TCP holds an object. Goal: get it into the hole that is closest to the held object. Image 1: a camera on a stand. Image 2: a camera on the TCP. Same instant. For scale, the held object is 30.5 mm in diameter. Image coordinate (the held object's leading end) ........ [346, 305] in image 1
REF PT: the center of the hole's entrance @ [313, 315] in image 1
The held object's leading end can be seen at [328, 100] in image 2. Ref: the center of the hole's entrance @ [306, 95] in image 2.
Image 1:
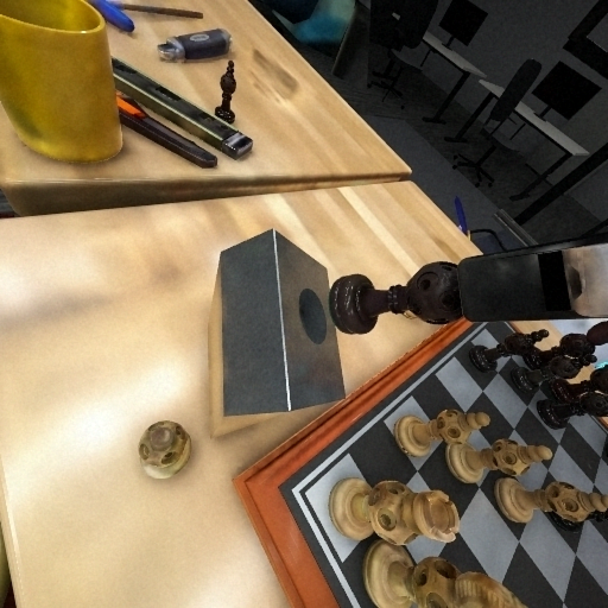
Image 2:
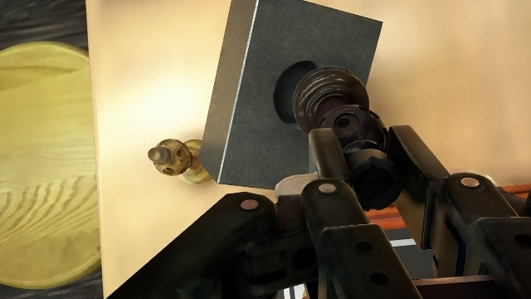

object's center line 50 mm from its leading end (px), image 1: [450, 292]
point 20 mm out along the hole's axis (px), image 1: [348, 307]
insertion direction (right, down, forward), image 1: [-0.86, 0.24, 0.45]
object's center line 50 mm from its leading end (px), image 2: [353, 148]
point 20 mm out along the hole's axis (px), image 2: [326, 104]
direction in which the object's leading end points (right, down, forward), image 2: [-0.06, -0.40, 0.92]
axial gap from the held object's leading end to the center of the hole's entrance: 19 mm
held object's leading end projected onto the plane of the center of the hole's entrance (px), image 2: [309, 92]
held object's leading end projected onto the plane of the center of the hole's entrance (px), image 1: [314, 313]
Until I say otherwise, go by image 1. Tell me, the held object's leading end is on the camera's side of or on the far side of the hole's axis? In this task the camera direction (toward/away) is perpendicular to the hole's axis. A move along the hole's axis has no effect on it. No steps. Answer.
far side
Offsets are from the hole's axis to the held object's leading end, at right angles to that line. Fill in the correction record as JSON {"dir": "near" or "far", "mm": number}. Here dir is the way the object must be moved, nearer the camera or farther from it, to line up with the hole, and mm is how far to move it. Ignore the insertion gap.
{"dir": "near", "mm": 2}
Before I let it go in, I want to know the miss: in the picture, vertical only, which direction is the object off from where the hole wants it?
Up
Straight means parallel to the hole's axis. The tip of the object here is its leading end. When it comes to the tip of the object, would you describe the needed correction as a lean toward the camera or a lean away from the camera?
Toward
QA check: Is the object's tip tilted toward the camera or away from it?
The tip is tilted 17° away from the camera.
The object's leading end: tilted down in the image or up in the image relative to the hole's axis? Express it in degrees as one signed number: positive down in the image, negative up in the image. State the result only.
-6
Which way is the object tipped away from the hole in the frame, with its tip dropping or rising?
rising
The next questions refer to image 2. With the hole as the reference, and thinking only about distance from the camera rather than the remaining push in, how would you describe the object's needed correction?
Closer to the camera
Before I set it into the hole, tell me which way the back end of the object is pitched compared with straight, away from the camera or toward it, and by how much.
Toward the camera by 13°
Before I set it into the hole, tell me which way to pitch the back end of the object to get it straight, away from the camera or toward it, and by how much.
Away from the camera by 13°
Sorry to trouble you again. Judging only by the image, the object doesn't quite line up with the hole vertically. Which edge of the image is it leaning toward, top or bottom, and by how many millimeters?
Top, 2 mm
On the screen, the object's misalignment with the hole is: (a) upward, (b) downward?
(a) upward
